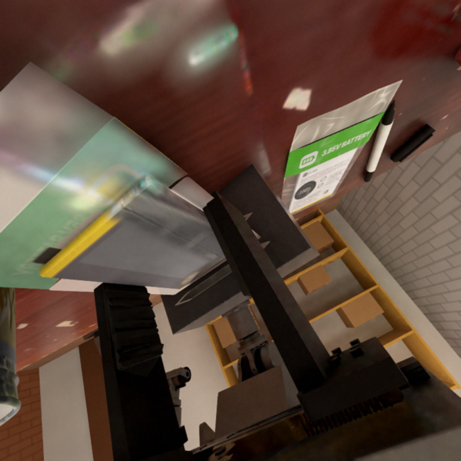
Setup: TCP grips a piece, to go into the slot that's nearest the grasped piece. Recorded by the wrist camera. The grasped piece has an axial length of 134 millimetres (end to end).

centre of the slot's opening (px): [218, 275]
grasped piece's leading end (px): [216, 267]
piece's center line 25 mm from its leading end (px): [195, 262]
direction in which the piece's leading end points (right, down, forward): [0.47, 0.28, 0.83]
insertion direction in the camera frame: [0.48, 0.20, 0.85]
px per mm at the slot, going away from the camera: 1.1
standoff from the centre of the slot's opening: 5 mm
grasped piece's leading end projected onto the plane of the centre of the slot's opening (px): [220, 268]
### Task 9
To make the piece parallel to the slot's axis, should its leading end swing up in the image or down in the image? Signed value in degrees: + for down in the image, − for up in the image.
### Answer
-5
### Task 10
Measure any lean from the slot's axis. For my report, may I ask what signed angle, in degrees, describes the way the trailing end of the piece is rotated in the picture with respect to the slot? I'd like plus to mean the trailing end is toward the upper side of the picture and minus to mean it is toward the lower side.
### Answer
+5°
